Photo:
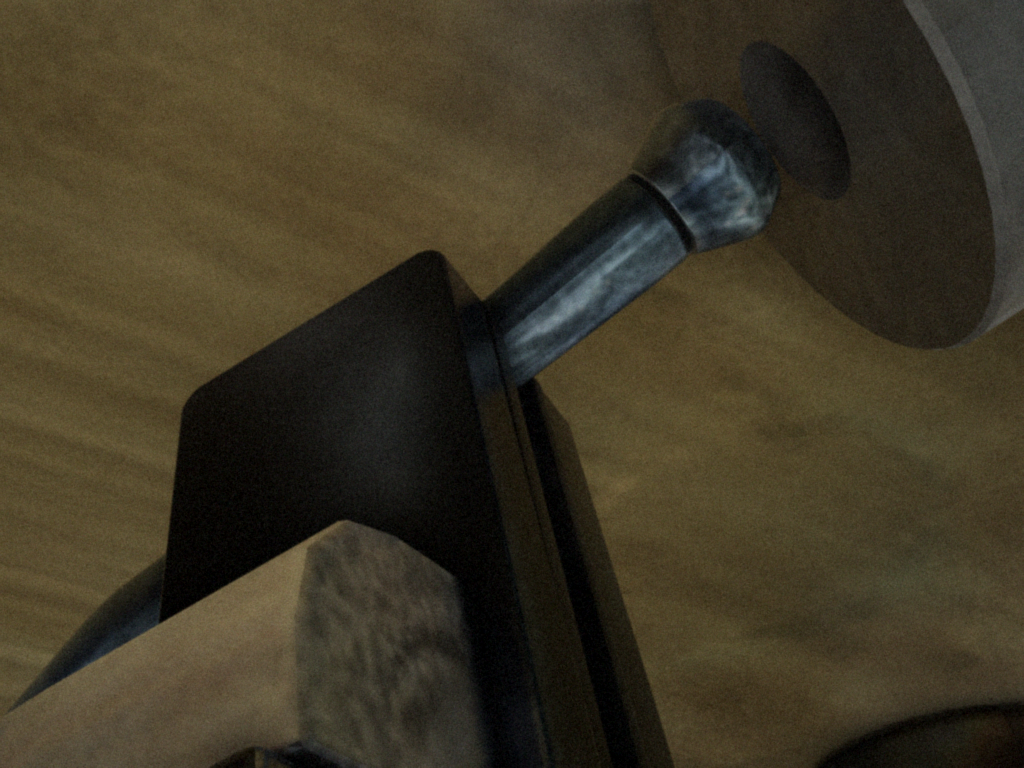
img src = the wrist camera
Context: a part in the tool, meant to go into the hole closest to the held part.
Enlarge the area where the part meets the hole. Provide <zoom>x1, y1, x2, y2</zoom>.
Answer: <zoom>310, 0, 930, 620</zoom>
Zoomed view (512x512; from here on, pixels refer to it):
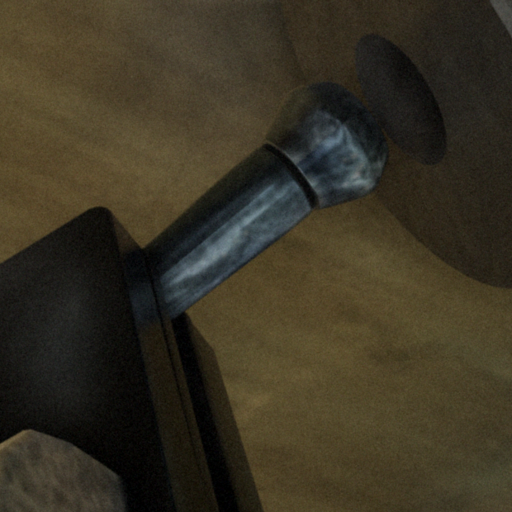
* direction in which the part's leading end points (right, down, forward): [0.77, -0.63, 0.01]
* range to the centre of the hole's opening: 7.1 cm
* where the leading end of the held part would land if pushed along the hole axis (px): (397, 95)
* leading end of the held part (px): (357, 120)
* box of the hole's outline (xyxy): [354, 34, 446, 165]
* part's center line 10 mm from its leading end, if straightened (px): (258, 183)
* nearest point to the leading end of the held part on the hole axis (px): (358, 127)

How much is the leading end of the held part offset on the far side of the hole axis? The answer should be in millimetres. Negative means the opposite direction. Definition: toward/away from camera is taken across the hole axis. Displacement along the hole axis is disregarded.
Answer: -0.5
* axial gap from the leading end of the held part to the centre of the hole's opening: 4.1 mm
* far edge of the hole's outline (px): (374, 116)

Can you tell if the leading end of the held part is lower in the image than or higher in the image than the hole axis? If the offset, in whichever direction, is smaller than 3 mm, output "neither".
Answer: neither

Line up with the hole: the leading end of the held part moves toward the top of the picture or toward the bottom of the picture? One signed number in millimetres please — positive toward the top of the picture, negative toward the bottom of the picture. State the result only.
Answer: -0.5
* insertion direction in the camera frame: [0.84, -0.54, 0.02]
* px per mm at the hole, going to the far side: 4.9
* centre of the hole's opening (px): (398, 101)

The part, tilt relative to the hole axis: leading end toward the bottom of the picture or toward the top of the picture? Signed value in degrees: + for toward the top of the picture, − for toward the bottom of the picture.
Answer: 7
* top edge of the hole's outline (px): (360, 37)
